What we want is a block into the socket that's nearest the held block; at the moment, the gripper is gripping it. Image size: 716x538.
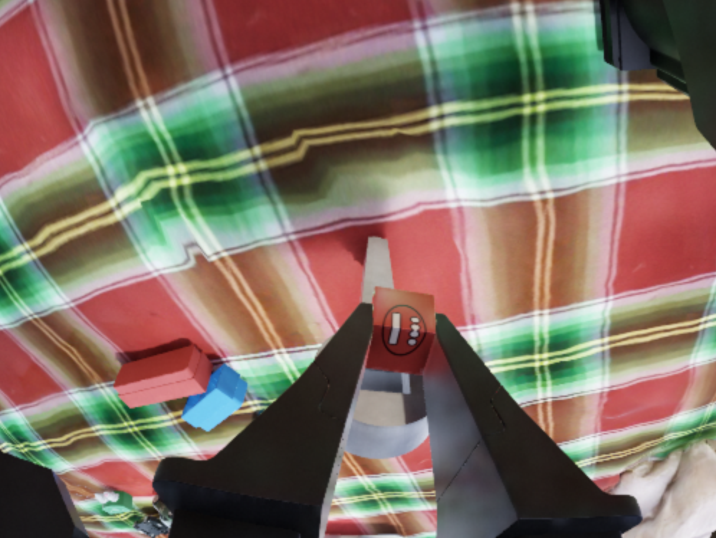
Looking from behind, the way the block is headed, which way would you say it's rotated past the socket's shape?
Clockwise.
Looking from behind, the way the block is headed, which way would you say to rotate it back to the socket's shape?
Counterclockwise.
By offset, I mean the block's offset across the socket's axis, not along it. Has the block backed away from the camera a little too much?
No
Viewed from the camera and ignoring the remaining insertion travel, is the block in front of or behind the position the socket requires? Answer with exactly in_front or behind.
in_front
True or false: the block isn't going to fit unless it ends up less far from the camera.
False
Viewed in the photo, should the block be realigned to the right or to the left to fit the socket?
Left
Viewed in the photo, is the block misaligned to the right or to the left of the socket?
Right
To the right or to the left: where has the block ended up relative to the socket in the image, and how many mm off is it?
To the right, 2.4 mm
